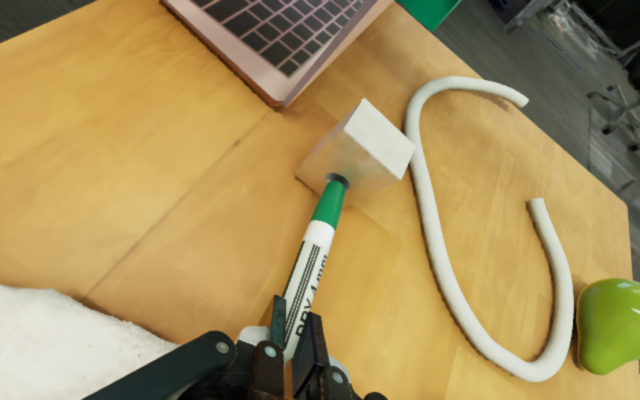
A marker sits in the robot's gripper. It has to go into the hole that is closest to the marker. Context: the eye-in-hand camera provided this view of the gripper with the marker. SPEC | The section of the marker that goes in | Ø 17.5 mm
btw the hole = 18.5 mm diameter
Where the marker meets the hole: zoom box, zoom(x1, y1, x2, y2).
zoom(270, 170, 380, 280)
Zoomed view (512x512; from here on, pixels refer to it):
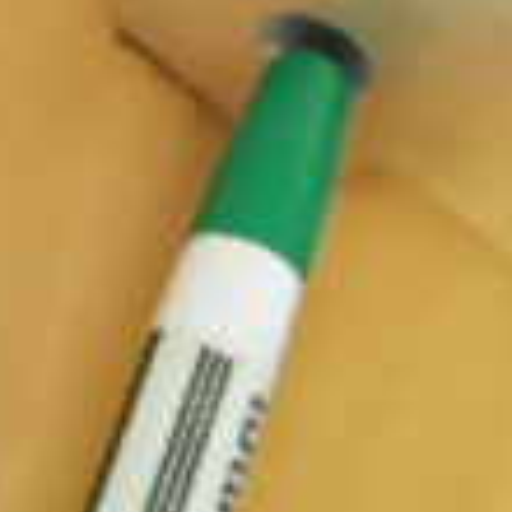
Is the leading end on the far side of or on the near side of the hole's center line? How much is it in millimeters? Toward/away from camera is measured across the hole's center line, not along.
Far side, 2 mm
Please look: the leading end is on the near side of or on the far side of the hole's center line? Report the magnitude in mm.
Far side, 2 mm
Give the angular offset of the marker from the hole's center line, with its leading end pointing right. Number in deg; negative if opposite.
-8
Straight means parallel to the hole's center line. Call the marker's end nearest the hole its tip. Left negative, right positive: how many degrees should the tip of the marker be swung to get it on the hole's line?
8°
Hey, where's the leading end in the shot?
[310, 74]
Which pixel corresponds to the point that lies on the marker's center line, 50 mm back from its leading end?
[198, 371]
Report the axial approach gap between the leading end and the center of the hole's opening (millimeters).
2 mm
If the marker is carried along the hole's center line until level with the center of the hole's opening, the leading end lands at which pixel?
[315, 65]
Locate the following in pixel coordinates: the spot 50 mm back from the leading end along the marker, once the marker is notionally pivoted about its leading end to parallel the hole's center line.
[150, 347]
